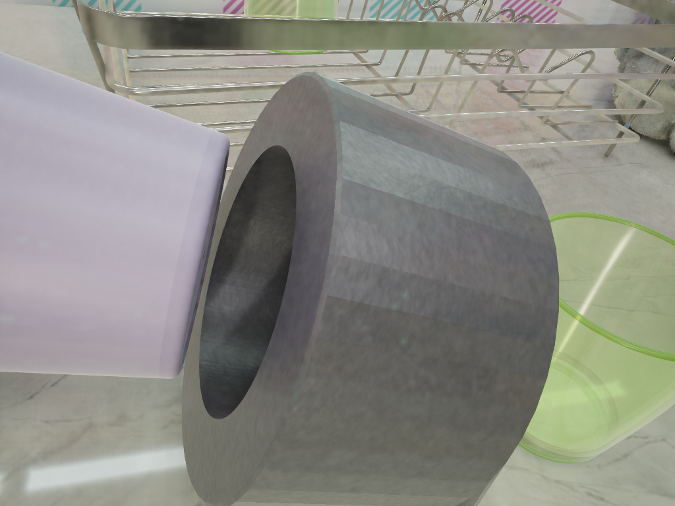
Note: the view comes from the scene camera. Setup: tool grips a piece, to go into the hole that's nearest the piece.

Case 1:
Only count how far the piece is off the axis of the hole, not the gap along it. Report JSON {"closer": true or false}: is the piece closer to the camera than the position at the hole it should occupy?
{"closer": false}
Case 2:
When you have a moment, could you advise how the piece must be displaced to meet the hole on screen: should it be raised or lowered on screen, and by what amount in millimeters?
Lowered, 3 mm
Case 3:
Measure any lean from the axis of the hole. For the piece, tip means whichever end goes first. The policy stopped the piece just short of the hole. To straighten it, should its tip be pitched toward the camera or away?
Its tip should be pitched away from the camera.
